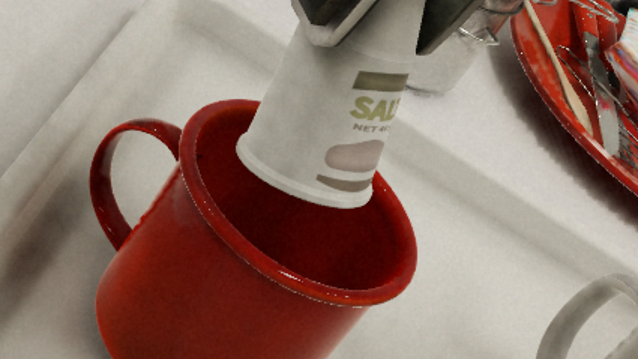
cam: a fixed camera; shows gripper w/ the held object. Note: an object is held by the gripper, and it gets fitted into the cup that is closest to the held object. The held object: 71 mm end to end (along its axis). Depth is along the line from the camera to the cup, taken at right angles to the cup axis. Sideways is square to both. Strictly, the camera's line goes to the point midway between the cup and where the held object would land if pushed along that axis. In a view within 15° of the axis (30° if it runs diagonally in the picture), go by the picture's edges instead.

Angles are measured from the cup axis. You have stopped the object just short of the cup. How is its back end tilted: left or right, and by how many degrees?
Left, 12.9°
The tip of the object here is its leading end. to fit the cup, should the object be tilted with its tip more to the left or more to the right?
left
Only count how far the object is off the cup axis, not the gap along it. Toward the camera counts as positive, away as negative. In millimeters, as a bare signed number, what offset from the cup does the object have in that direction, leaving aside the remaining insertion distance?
15.1
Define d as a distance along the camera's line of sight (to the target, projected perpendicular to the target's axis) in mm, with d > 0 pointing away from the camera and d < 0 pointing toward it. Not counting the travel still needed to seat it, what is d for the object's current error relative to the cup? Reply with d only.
-15.1
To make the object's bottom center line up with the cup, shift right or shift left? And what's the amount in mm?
Right, 5.2 mm
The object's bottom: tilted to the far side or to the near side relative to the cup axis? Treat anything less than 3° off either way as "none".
Near side
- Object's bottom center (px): (303, 172)
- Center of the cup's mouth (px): (306, 194)
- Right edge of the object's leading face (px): (368, 201)
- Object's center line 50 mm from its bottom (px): (361, 29)
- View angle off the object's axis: 69.6°
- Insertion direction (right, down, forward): [-0.51, 0.71, 0.49]
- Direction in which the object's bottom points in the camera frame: [-0.36, 0.88, 0.31]
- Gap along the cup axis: 15.3 mm
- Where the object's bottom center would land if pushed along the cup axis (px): (279, 204)
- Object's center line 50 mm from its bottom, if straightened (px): (387, 55)
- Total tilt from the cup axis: 16.4°
